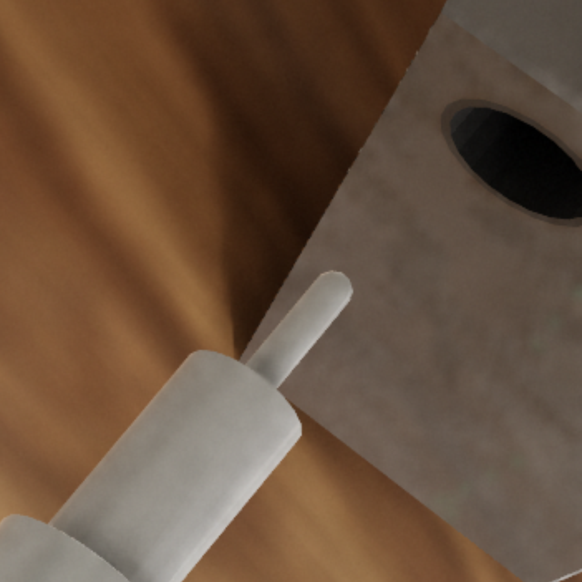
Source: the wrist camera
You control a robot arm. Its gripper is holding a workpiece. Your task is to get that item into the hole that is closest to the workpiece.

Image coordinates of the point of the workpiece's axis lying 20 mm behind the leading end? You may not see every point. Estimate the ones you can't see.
(142, 519)
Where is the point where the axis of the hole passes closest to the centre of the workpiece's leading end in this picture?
(391, 314)
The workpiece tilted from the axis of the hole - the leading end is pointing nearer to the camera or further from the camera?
further
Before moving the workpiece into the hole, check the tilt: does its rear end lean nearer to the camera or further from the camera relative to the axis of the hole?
nearer
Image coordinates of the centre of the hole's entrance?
(519, 163)
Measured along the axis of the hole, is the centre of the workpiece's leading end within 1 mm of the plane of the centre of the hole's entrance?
no
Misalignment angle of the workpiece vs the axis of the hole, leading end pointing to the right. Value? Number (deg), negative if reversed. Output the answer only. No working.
-0.8
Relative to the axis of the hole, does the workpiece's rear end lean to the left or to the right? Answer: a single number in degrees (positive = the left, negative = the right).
-0.8
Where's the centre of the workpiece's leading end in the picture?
(343, 276)
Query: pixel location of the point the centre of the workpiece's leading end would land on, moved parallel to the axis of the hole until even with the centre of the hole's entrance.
(471, 126)
